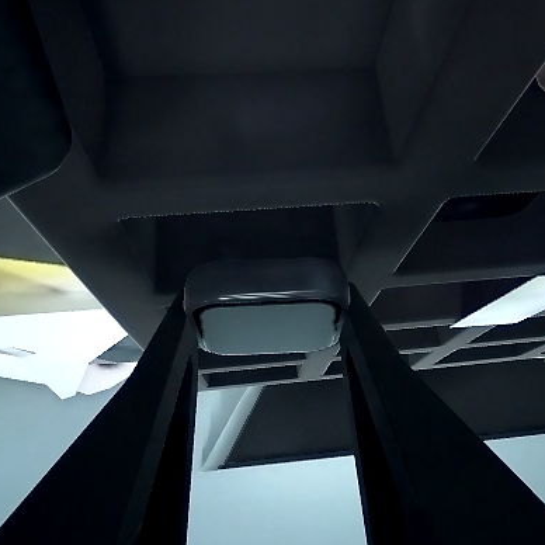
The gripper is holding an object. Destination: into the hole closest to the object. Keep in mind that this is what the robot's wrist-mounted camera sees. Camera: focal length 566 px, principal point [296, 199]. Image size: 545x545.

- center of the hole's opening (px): [250, 255]
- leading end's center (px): [267, 287]
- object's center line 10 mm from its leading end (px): [268, 326]
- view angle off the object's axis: 68°
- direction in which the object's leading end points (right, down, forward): [-0.05, -0.86, 0.50]
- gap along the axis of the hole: 12.4 mm
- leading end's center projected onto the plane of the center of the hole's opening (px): [263, 240]

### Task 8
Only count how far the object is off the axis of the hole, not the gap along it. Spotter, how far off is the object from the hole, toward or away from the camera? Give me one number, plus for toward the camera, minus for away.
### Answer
+10.3 mm

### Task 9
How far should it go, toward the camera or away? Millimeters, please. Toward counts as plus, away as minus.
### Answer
-10.3 mm

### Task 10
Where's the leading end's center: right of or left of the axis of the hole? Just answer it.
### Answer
right

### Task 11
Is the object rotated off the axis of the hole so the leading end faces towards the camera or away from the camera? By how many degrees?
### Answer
away, 5°
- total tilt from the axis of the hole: 6°
